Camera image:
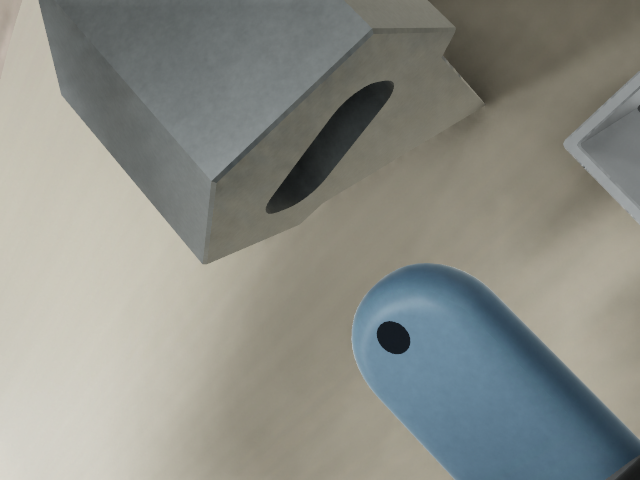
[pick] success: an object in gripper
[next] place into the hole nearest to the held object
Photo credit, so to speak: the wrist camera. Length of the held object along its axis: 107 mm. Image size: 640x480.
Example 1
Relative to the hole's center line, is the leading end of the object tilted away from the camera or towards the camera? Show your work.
Leading end at (374, 284)
30 mm back along its center line: (490, 405)
If it were straight, that would be at (488, 411)
The difference has a component of 2.2 px away from the camera
At about 0.87 px/mm, that's 2.2 / 0.87 = 2.5 mm
Its back end leans asin(2.5 / 30) = 5° that way, so its leading end points towards the camera
So: towards
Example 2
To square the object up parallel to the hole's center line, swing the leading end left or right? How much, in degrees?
right, 2°
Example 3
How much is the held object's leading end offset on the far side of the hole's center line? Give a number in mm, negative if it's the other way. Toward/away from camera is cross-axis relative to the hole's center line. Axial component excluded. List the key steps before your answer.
Leading end at (374, 284), hole at (328, 150)
Gap along the axis ≈ 26.0 mm
Pushed straight in, it lands at (285, 184)
Its miss has a component of 4.4 px towards the camera
Scale that way ≈ 1.49 px/mm
Offset = 4.4 / 1.49 = 3.0 mm
So: -3.0
